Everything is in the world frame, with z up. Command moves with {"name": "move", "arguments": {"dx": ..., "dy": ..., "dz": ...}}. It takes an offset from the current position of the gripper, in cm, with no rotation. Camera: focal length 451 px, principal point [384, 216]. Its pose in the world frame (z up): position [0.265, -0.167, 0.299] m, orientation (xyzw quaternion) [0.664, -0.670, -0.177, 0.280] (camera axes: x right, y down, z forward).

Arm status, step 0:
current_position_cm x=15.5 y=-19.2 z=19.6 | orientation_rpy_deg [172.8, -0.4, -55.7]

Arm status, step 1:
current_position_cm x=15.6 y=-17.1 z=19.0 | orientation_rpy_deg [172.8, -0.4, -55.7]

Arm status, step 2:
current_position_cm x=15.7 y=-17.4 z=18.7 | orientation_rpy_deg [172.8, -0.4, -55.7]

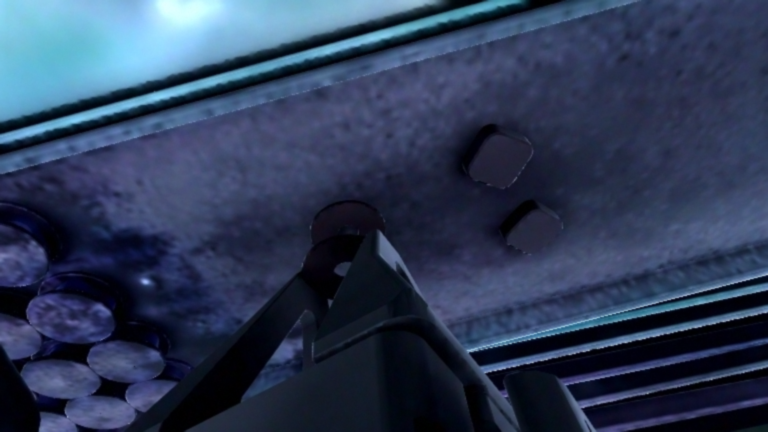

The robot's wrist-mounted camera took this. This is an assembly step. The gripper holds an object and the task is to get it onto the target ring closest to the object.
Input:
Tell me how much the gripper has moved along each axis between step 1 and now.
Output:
x=0.1 y=-0.3 z=-0.3
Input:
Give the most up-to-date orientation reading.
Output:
[172.8, -0.4, -55.7]
